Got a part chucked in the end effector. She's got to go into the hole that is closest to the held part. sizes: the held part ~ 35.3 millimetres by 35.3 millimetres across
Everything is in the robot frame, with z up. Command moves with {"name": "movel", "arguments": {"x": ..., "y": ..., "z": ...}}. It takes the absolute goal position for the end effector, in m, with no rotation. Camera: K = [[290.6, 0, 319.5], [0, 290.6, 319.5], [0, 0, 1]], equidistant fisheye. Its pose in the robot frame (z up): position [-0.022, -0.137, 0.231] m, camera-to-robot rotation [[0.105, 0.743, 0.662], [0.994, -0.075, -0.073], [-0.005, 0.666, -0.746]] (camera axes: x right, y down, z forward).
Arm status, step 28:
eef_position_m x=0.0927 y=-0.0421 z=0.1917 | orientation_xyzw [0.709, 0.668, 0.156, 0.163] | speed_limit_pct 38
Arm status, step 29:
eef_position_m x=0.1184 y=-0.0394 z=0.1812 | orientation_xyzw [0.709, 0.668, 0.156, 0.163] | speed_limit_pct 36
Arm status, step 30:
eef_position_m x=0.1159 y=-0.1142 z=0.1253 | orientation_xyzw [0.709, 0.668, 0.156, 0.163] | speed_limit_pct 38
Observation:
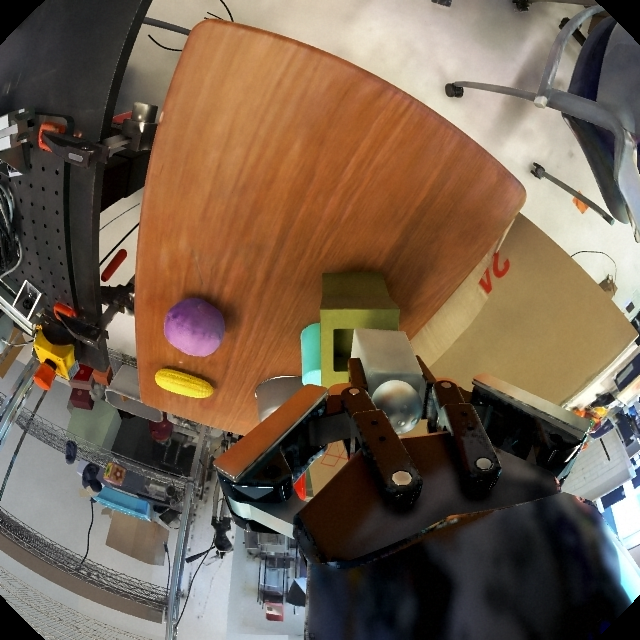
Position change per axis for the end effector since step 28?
x=0.0232 y=-0.0721 z=-0.0664

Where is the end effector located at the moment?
x=0.1159 y=-0.1142 z=0.1253

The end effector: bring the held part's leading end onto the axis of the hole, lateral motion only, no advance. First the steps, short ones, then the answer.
Now at x=0.1159 y=-0.1142 z=0.1253
Move by x=0.0074 y=-0.0125 z=0.0035
x: 0.1159 + 0.0074 = 0.1233
y: -0.1142 - 0.0125 = -0.1267
z: 0.1253 + 0.0035 = 0.1288
=> {"name": "movel", "arguments": {"x": 0.1233, "y": -0.1267, "z": 0.1288}}
